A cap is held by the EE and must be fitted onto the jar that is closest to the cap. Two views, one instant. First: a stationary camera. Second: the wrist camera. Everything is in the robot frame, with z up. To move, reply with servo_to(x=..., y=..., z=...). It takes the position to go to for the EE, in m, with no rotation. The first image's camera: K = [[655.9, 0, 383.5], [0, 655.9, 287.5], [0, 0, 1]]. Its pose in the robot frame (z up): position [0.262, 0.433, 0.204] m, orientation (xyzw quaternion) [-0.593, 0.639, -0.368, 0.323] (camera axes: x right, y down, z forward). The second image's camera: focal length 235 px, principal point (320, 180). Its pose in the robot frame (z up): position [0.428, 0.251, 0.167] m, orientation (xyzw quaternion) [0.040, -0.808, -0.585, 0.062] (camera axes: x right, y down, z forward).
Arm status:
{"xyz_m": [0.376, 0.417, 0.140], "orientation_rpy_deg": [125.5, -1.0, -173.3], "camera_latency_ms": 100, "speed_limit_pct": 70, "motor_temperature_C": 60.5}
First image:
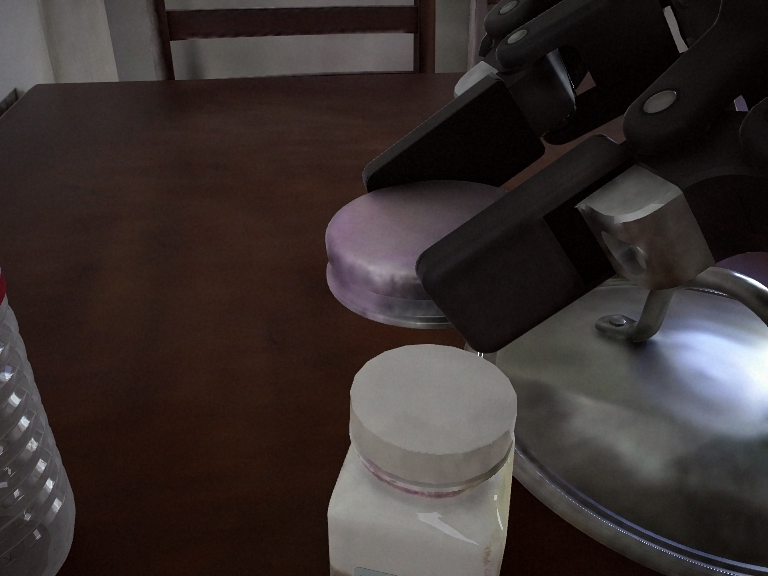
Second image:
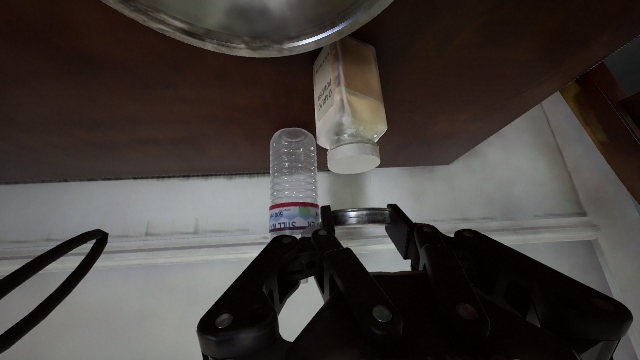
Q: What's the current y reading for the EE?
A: 0.417 m
